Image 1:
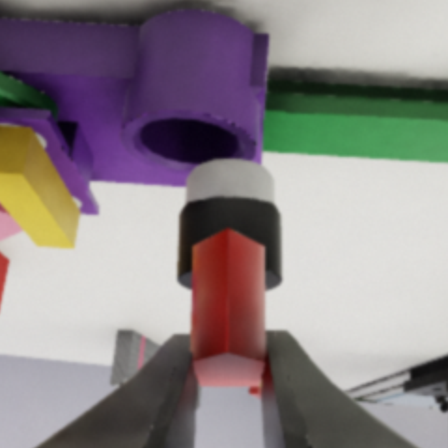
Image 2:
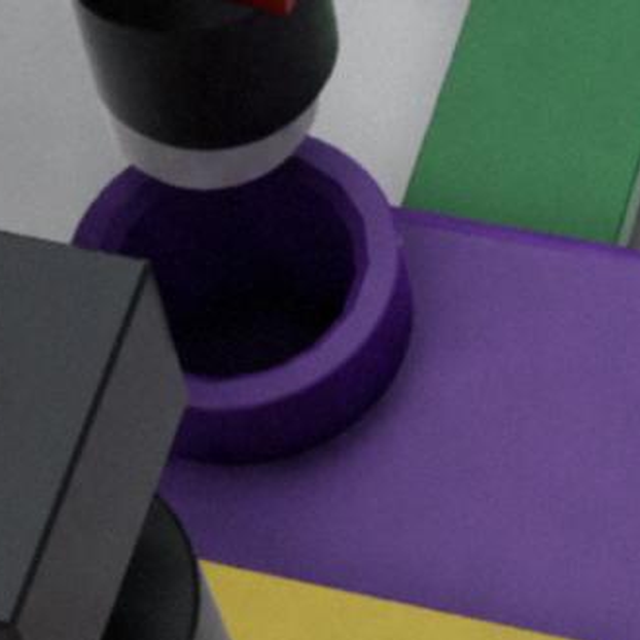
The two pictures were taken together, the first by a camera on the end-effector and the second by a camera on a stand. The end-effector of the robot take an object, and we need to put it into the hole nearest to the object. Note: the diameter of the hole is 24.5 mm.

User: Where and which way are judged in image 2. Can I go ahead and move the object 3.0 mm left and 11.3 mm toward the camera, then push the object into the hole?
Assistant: No. Swing the object's rear end 3° left and 3° toward the camera, pivoting on its leading end. Then make that move, and push it straight in.
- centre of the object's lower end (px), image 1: (230, 175)
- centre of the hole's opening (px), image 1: (188, 147)
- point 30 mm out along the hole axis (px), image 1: (175, 261)
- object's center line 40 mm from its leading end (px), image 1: (229, 342)
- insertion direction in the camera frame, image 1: [0.08, -0.94, 0.33]
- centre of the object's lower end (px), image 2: (216, 116)
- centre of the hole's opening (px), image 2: (231, 263)
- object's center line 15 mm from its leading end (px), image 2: (192, 13)
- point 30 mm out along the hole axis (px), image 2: (171, 81)
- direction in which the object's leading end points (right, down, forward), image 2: [0.07, 0.54, 0.84]
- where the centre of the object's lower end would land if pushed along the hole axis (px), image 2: (231, 166)
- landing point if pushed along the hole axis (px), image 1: (233, 142)

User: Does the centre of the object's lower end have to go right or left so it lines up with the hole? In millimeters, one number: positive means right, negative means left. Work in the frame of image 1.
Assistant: -10.8

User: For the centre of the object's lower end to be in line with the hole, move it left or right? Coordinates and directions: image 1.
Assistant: left
